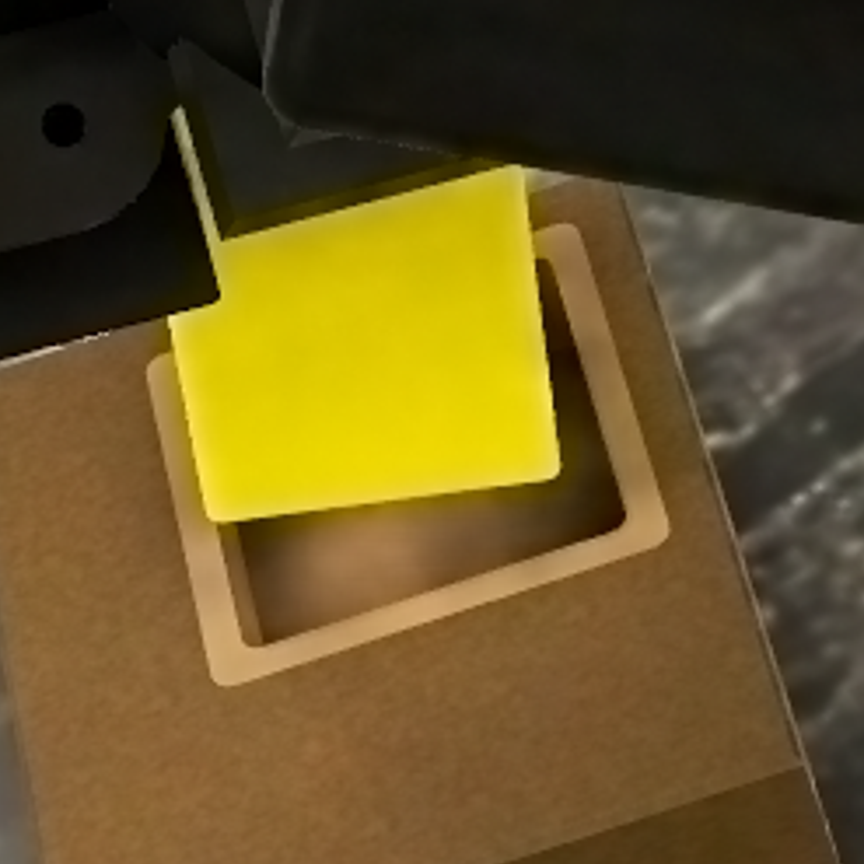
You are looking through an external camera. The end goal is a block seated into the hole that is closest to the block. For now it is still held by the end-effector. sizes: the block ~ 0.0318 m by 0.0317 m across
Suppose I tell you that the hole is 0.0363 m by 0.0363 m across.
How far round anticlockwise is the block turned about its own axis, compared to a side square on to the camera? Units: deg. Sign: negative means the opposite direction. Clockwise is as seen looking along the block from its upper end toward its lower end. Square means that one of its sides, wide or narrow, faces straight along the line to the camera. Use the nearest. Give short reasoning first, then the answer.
Across its lower end, its midline runs from (200,411) to (547,366)
Square to the camera, that would run from (201,415) to (546,361)
So it's rolled about 2° clockwise
So: -2
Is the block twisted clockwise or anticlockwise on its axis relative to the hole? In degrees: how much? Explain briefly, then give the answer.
Across its lower end, its midline runs from (200,411) to (547,366)
Matched to the hole, that would run from (202,422) to (544,355)
So it's rolled about 6° clockwise
So: Clockwise, 6°
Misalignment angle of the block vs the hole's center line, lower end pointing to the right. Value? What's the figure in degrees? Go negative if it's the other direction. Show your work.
Lower end at (374,388)
10 mm back along its center line: (360,304)
If it were straight, that would be at (344,315)
The difference has a component of 19.8 px to the right
At about 11.18 px/mm, that's 19.8 / 11.18 = 1.8 mm
Its upper end leans asin(1.8 / 10) = 10° that way, so its lower end points to the left
So: -10
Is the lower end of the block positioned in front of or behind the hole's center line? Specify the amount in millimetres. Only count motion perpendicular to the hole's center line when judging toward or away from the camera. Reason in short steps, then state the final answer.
Lower end at (374,388), hole at (400,447)
Gap along the axis ≈ 6.4 mm
Pushed straight in, it lands at (393,434)
Its miss has a component of 15.0 px away from the viewer
Scale that way ≈ 7.79 px/mm
Offset = 15.0 / 7.79 = 1.9 mm
So: Behind, 1.9 mm
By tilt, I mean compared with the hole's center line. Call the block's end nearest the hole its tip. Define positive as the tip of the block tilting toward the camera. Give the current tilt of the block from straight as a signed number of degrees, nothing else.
4
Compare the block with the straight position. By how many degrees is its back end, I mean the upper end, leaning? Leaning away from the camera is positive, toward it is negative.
+4°
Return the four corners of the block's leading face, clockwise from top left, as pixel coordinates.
(194,301), (532,258), (562,479), (207,526)
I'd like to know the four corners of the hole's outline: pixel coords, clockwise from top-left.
(182,373), (548,253), (630,525), (244,652)
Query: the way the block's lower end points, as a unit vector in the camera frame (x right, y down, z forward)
[0.07, 0.74, 0.67]
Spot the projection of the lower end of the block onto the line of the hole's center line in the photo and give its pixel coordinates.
(381,401)
